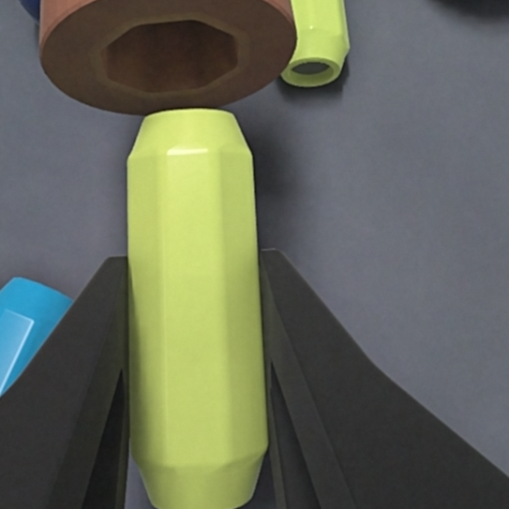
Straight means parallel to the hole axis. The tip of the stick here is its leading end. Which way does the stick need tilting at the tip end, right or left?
Left
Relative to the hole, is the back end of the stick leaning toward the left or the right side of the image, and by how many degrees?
Toward the left side, 3 degrees
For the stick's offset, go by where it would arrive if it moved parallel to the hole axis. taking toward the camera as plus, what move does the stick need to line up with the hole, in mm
+8.8 mm
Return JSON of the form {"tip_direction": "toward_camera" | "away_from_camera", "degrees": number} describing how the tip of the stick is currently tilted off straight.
{"tip_direction": "toward_camera", "degrees": 17}
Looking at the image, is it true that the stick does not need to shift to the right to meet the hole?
Yes
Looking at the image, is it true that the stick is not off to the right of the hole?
No
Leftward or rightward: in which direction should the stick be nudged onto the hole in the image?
Leftward
